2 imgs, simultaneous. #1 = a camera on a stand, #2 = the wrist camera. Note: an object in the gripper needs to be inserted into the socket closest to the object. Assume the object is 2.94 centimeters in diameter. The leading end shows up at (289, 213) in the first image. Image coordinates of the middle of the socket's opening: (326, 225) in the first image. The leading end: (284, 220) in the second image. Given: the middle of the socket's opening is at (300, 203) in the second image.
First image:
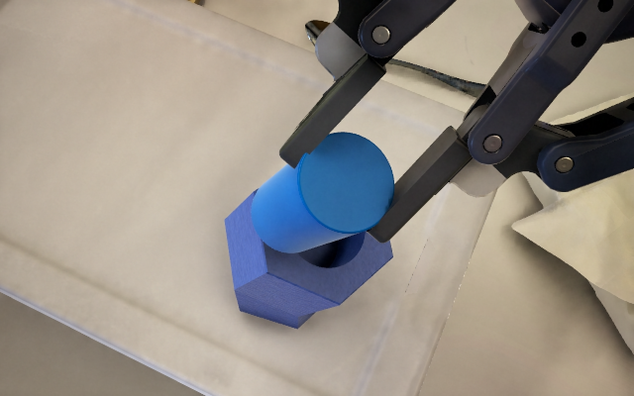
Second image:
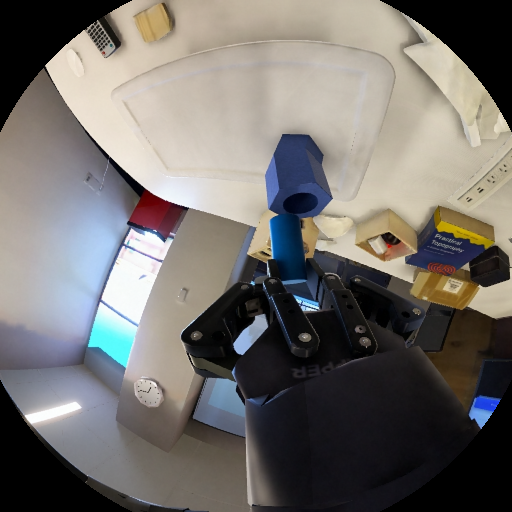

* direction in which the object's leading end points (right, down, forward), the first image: [-0.32, 0.17, 0.93]

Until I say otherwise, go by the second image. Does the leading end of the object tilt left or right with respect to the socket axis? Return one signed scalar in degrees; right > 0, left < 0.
0.9

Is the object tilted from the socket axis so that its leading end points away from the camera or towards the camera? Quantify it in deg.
towards, 6.3°
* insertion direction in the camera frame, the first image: [-0.37, 0.26, 0.89]
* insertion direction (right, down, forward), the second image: [-0.04, -0.93, 0.37]

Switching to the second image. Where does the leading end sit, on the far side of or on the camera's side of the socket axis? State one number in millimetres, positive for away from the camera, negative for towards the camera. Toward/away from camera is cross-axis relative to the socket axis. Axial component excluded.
7.0

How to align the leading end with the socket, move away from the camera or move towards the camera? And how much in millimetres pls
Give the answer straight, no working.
towards, 7.0 mm
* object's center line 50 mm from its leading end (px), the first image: (336, 187)
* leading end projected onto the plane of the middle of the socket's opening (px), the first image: (280, 220)
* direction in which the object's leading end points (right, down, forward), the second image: [-0.05, -0.96, 0.26]
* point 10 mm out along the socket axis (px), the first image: (336, 219)
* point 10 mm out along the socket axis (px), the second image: (302, 212)
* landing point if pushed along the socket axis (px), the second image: (283, 210)
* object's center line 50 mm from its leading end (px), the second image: (289, 272)

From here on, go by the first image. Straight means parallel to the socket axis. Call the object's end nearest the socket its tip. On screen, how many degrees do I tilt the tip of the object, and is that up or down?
5.5°, down
